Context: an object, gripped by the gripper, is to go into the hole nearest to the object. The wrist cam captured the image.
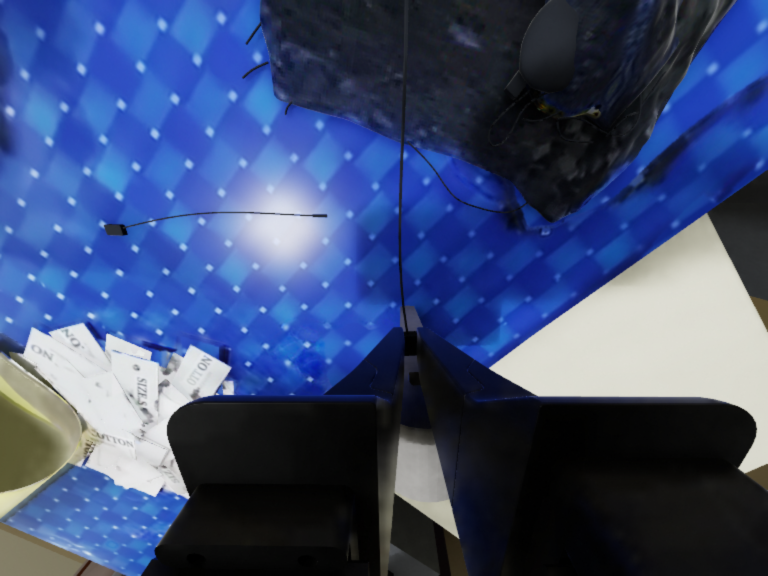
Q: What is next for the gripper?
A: Swing the object's rear end 3.7 degrees left and 8.1 degrees away from the camera, pivoting on its leading end. Twist it 2.2 degrees clockwise, as seen from its rear end. Move the object 5 mm right and 2 mm toward the camera. Then push it straight in.
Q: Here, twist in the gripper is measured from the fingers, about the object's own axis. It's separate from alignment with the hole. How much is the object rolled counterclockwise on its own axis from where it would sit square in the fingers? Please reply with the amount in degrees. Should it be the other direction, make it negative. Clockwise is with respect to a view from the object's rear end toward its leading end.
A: 3.3
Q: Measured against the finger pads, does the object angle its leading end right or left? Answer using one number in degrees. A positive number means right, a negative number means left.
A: 0.1
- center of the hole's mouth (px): (422, 378)
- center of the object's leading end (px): (409, 353)
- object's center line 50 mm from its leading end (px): (413, 242)
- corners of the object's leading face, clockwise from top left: (400, 351), (416, 350), (417, 356), (401, 356)
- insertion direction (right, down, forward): [0.07, 0.94, 0.34]
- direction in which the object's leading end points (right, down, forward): [0.02, 0.88, 0.48]
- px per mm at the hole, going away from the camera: 1.6
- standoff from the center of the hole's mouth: 11 mm
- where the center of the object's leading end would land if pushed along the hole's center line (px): (409, 374)
